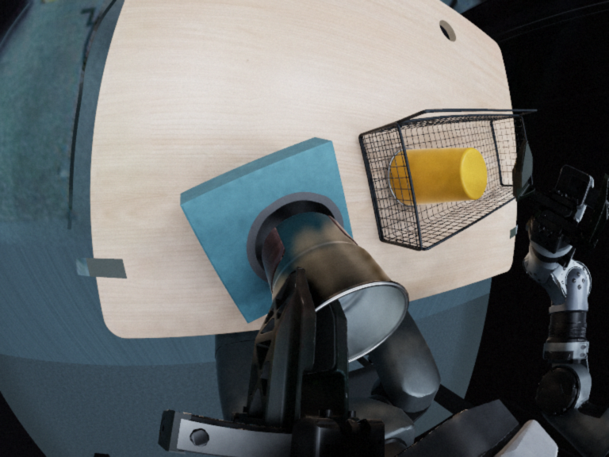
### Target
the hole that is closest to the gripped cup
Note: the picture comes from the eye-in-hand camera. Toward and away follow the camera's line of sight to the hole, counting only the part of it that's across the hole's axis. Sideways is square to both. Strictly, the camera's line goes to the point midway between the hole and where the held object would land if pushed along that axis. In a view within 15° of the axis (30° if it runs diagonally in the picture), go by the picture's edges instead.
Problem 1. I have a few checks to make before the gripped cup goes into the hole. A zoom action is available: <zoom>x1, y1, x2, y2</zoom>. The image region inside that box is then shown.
<zoom>170, 130, 400, 360</zoom>
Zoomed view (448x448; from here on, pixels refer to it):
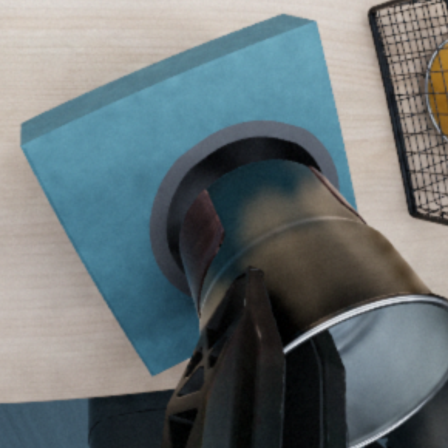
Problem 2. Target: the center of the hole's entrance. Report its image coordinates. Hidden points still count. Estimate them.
(251, 218)
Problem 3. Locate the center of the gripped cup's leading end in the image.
(259, 228)
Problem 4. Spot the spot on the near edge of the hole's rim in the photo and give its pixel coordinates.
(198, 160)
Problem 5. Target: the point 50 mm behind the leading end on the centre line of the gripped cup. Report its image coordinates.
(308, 316)
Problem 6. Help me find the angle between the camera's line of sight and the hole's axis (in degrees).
36 deg
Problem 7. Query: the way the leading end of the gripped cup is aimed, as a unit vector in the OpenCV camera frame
[-0.33, -0.52, 0.79]
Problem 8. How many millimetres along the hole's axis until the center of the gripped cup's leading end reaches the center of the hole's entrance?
10.0 mm
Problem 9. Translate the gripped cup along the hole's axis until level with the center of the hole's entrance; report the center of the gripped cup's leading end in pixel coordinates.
(249, 217)
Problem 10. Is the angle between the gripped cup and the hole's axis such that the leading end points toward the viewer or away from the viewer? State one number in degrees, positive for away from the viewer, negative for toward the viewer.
-4
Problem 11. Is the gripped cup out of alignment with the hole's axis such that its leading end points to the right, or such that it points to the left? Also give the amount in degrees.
Right, 9 deg
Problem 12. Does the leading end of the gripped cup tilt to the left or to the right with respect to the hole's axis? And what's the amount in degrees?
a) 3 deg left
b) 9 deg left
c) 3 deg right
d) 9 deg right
d
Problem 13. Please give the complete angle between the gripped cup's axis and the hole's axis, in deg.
10 deg
